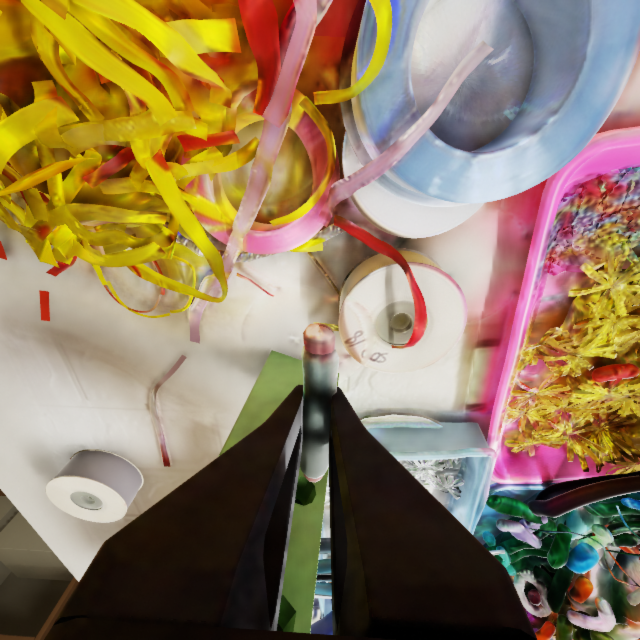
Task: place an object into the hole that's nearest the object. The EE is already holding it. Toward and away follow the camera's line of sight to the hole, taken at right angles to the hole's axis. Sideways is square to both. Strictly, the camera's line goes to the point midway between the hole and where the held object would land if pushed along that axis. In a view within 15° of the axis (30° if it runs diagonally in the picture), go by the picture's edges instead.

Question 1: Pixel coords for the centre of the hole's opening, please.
(302, 490)
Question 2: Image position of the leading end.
(313, 476)
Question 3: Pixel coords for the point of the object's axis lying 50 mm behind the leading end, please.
(317, 381)
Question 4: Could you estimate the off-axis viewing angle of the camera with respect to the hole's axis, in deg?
33 degrees
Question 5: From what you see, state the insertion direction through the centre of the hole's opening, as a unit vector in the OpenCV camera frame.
[-0.31, 0.83, 0.47]
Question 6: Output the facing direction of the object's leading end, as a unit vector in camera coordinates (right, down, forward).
[-0.04, 0.89, 0.45]
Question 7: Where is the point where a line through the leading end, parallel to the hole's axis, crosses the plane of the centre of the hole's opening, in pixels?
(306, 490)
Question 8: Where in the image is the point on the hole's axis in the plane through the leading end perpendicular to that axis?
(309, 475)
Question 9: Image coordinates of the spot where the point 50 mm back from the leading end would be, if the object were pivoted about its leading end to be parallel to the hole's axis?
(357, 391)
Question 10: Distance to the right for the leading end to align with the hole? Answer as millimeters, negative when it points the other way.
-1.5
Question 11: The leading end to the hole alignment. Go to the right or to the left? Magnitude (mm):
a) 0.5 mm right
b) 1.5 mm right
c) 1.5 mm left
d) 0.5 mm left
c
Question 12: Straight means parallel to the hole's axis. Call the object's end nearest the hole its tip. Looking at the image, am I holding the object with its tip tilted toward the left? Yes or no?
No
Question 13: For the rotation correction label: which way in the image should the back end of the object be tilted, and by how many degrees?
Right, 15°
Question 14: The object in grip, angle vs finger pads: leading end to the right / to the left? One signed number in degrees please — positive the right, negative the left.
0
